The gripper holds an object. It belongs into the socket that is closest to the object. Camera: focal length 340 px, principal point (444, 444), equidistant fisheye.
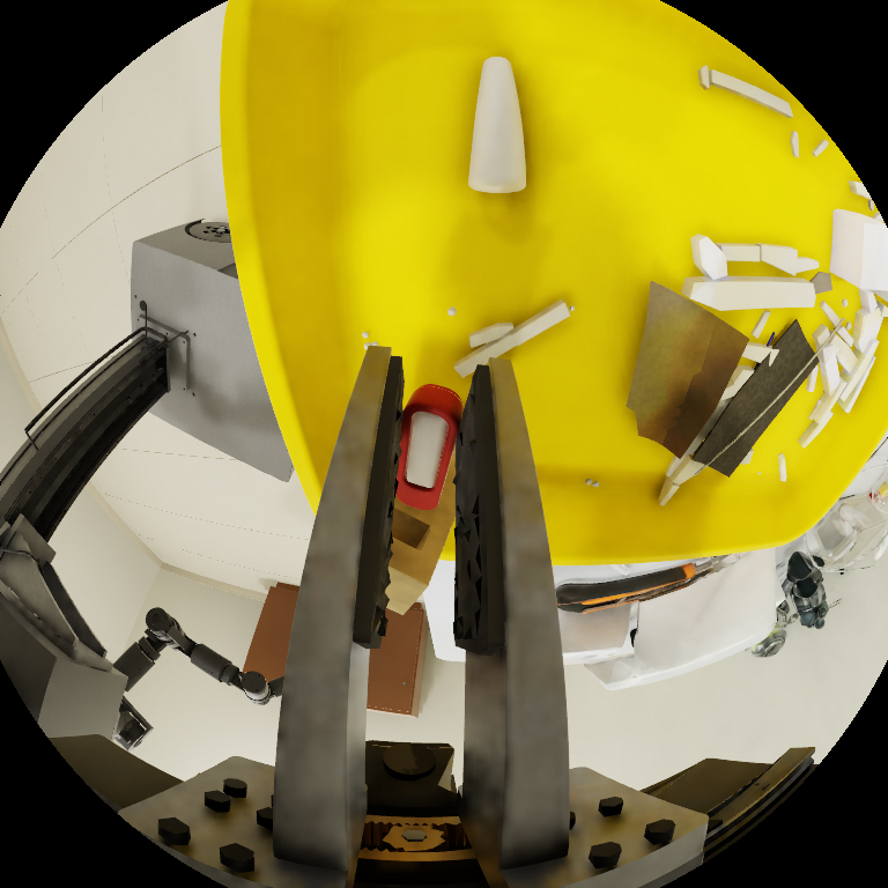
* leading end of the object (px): (418, 498)
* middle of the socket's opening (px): (404, 527)
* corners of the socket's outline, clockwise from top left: (390, 505), (431, 526), (420, 551), (376, 528)
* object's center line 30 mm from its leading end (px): (431, 424)
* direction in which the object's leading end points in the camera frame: [-0.16, 0.65, 0.74]
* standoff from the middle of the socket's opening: 14 mm
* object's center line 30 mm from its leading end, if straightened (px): (456, 421)
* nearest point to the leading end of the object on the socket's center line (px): (417, 503)
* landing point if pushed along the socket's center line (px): (406, 522)

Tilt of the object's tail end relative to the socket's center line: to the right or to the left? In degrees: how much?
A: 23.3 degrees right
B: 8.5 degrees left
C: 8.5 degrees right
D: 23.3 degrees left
B

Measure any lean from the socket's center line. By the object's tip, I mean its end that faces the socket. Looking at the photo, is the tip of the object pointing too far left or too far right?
It's pointing too far right.

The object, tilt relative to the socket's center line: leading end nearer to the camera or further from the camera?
further

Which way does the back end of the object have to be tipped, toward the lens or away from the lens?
Away from the lens

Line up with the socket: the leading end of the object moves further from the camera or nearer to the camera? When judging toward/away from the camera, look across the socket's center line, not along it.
nearer

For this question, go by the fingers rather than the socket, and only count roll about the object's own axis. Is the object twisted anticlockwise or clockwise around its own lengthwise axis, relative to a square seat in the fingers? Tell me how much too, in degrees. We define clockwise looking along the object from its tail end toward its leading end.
clockwise, 13.6 degrees

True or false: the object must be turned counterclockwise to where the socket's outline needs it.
False

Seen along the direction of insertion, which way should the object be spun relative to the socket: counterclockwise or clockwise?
It should be spun clockwise.
